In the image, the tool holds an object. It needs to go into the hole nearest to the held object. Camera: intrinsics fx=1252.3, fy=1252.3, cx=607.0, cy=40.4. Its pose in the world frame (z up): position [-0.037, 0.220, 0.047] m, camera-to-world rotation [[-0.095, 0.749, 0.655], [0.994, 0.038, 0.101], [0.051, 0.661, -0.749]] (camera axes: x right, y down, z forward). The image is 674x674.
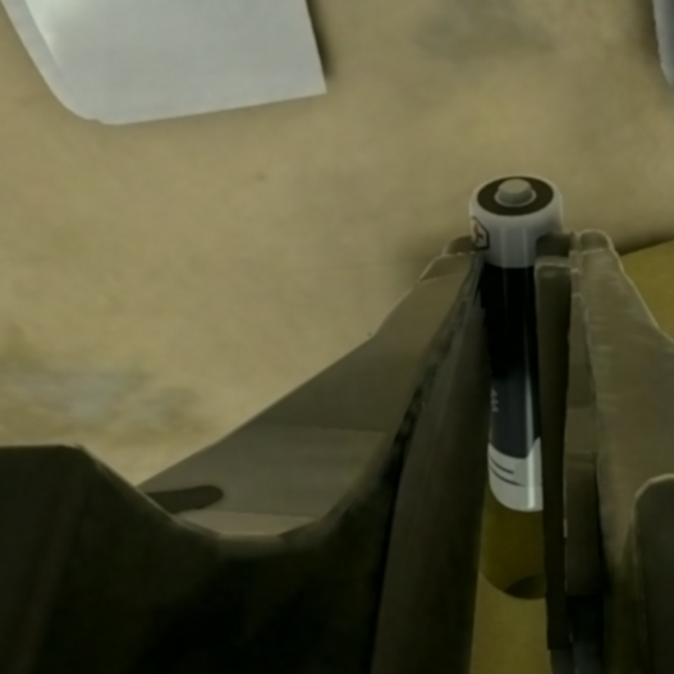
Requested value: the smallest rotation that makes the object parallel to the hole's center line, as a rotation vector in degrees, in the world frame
[-2, 17, 0]
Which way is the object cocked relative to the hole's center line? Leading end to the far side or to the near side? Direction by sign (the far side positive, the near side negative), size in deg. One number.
-17
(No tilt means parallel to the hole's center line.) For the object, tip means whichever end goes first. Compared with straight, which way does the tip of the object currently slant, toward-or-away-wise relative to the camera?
Toward the camera
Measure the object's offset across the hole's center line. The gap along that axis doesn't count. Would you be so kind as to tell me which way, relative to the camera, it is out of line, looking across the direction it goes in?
Away from the camera
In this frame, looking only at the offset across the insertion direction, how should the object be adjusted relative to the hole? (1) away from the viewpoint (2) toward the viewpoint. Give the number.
2
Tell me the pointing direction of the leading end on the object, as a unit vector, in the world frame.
[0.95, 0.09, 0.30]
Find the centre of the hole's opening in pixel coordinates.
[534, 538]
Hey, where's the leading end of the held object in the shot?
[531, 483]
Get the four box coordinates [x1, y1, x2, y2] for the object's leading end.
[490, 454, 572, 514]
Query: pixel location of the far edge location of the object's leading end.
[529, 454]
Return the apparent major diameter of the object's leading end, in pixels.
83 px
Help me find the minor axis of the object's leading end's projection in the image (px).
60 px
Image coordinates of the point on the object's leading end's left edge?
[490, 487]
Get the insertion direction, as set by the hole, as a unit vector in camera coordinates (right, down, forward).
[0.00, 0.75, 0.66]
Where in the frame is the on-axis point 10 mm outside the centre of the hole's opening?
[531, 498]
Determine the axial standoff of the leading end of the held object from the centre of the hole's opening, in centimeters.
0.52 cm
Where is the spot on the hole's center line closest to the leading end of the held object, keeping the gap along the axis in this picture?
[532, 517]
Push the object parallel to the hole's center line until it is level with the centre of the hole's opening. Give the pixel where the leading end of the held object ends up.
[533, 504]
